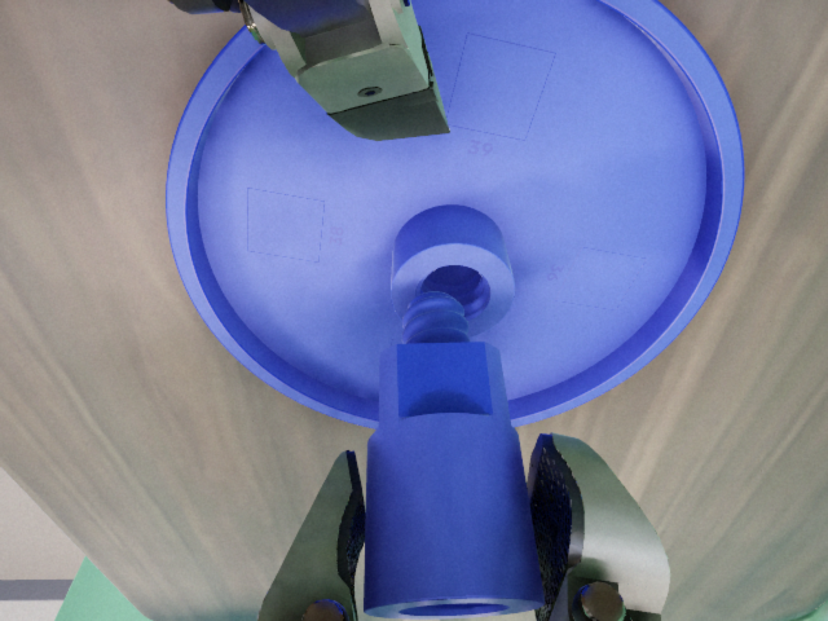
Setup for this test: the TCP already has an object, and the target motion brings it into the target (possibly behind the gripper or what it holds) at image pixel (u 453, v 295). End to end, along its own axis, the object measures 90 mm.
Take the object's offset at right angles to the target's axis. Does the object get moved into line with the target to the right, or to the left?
right
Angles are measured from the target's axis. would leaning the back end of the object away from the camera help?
no
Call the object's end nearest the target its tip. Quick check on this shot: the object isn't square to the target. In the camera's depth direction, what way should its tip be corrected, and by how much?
Away from the camera, 13.7°
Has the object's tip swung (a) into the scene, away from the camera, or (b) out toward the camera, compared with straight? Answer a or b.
b
